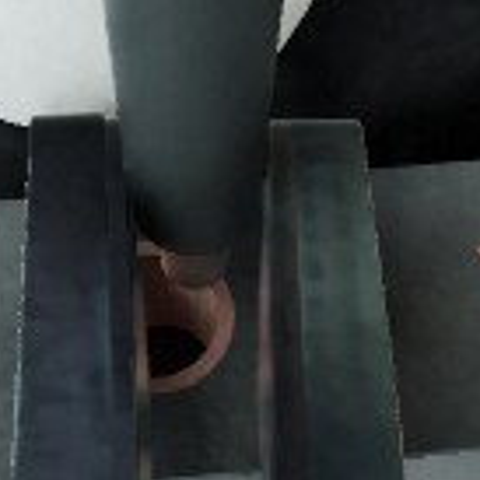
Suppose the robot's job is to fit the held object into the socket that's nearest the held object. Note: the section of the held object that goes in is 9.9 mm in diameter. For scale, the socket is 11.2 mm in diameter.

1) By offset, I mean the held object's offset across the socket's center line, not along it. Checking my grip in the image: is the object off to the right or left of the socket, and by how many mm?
Right, 4 mm

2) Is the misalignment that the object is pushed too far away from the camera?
Yes

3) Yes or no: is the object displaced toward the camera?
No

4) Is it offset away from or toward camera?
Away
